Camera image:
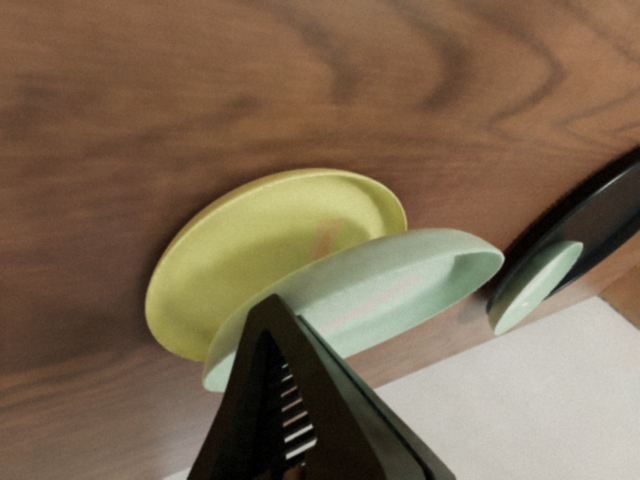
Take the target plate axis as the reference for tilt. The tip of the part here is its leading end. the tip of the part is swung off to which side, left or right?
right
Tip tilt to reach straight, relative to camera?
11.7° away from the camera.
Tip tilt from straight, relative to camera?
11.7° toward the camera.
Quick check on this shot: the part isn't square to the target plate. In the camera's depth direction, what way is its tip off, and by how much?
Toward the camera, 11.7°
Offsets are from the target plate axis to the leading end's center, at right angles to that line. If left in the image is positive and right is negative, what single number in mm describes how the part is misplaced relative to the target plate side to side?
-25.9 mm
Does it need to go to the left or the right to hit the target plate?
left
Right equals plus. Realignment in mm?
-25.9 mm
